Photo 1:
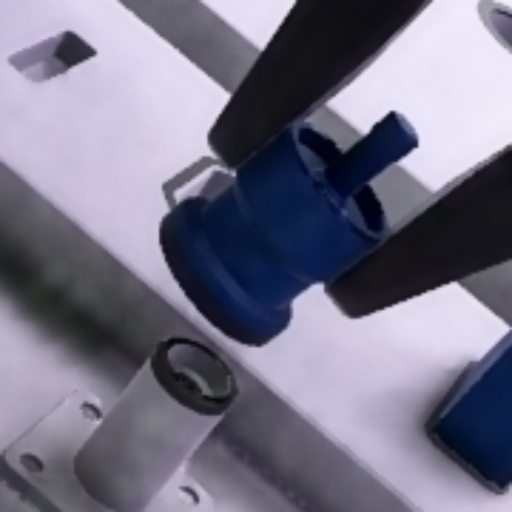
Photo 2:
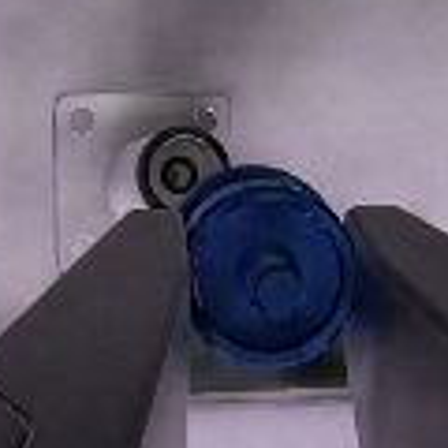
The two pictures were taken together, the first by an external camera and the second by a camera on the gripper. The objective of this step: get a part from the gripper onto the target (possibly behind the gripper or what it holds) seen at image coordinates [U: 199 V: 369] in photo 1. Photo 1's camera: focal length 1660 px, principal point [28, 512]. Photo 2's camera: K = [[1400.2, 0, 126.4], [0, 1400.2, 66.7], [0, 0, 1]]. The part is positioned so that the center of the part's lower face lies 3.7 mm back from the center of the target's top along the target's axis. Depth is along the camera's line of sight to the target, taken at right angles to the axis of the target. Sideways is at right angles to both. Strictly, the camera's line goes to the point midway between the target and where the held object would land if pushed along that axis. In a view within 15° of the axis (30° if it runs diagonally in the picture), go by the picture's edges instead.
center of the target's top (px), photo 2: [186, 173]
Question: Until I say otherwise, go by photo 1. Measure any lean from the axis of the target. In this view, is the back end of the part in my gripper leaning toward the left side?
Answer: No
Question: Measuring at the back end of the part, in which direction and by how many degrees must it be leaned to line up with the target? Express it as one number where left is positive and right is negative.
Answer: +13.2°
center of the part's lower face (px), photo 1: [212, 282]
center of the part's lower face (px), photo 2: [251, 251]
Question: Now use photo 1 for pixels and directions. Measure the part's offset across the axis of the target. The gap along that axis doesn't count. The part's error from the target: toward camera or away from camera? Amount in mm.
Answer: Away from camera, 7.2 mm.
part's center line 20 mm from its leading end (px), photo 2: [277, 288]
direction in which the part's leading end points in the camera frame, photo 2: [0.00, 0.00, 1.00]
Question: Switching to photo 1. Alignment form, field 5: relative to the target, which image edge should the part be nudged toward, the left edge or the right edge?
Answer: Right edge
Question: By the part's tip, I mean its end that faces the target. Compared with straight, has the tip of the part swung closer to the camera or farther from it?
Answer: closer
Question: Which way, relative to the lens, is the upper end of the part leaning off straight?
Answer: Away from the lens
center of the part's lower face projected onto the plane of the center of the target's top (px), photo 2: [238, 252]
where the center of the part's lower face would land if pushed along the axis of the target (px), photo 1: [190, 311]
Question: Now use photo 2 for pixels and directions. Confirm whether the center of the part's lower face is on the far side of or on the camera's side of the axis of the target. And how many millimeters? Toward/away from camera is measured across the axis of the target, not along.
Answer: far side, 3.6 mm
